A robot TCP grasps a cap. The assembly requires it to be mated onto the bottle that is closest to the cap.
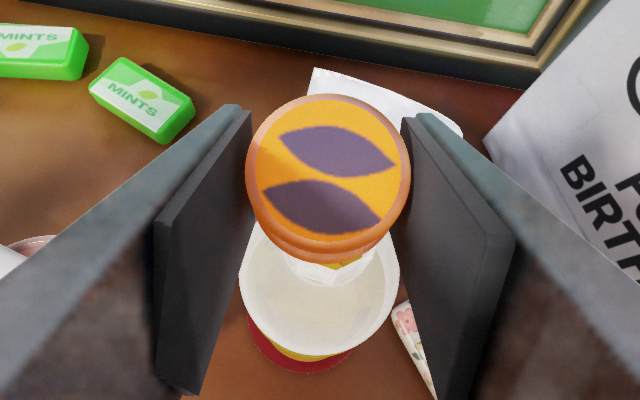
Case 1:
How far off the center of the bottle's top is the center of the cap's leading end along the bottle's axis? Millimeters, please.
17.2 mm
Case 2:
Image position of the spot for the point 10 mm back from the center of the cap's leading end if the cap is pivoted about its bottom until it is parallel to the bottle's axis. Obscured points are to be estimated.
[328, 173]
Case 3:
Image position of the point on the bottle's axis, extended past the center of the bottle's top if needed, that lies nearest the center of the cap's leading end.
[338, 201]
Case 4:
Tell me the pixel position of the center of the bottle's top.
[332, 223]
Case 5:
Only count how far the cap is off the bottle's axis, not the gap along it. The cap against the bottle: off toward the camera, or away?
away
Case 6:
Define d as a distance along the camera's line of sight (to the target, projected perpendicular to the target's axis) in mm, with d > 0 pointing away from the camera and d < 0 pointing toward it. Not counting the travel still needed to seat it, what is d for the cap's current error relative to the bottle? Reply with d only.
1.7
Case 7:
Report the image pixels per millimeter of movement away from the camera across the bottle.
3.5
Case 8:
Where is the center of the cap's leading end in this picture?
[325, 191]
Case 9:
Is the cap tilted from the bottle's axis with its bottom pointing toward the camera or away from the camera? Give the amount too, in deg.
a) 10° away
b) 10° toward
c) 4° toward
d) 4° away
a
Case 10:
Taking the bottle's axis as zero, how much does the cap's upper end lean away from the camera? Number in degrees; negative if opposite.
-10
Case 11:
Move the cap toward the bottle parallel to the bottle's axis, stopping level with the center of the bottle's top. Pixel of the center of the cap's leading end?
[320, 214]
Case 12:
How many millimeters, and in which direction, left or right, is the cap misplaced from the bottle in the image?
3.7 mm, left
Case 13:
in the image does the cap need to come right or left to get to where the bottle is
right
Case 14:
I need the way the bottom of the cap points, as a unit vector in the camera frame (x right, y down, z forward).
[-0.02, 0.19, 0.98]
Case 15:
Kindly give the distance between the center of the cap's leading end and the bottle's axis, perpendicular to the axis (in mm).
4.1 mm
